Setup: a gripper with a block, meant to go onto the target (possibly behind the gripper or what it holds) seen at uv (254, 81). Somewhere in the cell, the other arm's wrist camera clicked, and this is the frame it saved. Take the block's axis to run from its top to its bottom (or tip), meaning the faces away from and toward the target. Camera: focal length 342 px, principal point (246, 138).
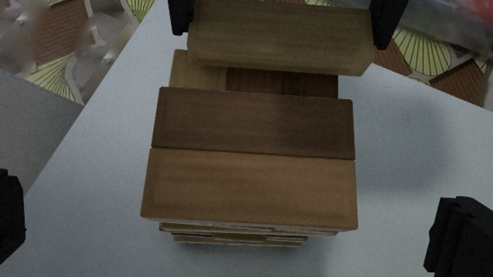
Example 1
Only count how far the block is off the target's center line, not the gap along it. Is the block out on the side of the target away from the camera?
Yes
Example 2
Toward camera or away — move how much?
15.4 mm toward the camera.
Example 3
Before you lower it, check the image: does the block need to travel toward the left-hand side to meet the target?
Yes
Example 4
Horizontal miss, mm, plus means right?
6.1 mm
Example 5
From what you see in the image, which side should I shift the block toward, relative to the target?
The left
